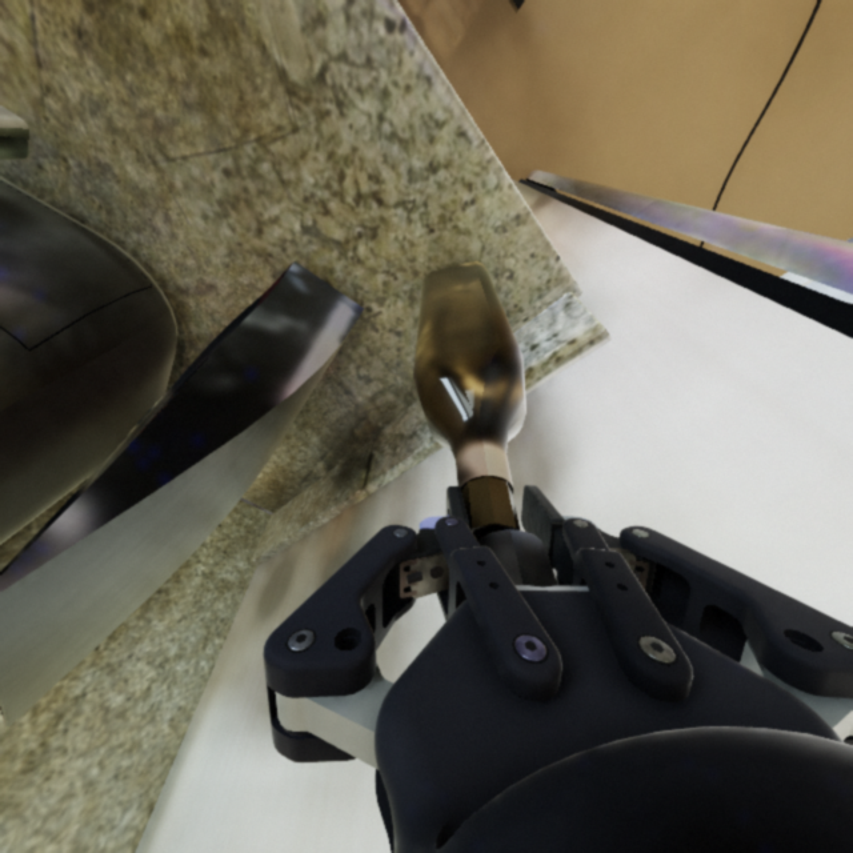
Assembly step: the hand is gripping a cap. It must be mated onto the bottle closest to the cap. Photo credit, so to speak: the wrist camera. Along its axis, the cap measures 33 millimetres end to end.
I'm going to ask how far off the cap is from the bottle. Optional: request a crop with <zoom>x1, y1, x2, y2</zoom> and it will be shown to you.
<zoom>430, 460, 580, 610</zoom>
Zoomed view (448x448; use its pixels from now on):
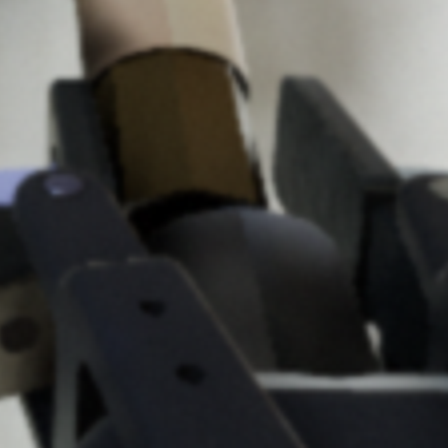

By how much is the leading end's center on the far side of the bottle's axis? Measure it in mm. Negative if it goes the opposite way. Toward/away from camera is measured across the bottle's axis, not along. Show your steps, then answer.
Leading end at [227, 274], bottle at [186, 238]
Gap along the axis ≈ 8.1 mm
Pushed straight on, it lands at [218, 221]
Its miss has a component of 14.0 px closer to the camera
Scale that way ≈ 3.76 px/mm
Offset = 14.0 / 3.76 = 3.7 mm
Final answer: -3.7

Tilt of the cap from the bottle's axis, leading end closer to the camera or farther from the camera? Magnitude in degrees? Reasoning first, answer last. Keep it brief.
Leading end at [227, 274]
10 mm back along its center line: [241, 342]
If it were straight, that would be at [240, 346]
The difference has a component of 3.1 px closer to the camera
At about 3.64 px/mm, that's 3.1 / 3.64 = 0.9 mm
Its tail end leans asin(0.9 / 10) = 5° that way, so its leading end points farther from the camera
Final answer: 5° farther

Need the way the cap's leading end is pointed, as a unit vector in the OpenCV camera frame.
[0.01, -0.57, 0.82]

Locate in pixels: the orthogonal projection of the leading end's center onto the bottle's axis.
[194, 290]

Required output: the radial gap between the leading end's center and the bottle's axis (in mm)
6.1
